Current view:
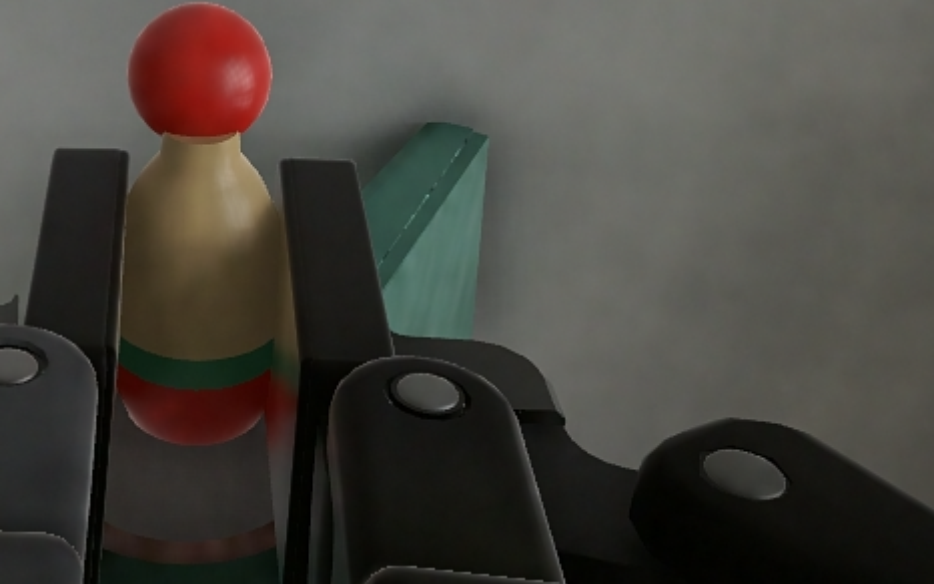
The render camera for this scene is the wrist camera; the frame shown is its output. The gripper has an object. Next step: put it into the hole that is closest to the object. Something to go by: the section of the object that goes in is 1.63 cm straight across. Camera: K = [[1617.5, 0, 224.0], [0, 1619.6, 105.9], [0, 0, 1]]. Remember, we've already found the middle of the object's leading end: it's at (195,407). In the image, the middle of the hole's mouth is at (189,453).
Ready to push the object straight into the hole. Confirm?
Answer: No. Move the object 6.1 mm nearer to the camera. Then push it straight in.
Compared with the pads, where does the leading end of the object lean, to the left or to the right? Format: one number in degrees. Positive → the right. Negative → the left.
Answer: 2.6
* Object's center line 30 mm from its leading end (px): (201,114)
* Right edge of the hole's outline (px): (316,451)
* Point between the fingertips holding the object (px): (199,243)
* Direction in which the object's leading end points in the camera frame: [-0.03, 0.89, 0.46]
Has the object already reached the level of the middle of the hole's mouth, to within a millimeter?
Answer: Yes
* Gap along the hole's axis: 0.3 mm
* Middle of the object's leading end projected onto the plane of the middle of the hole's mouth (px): (195,409)
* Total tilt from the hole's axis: 1.5°
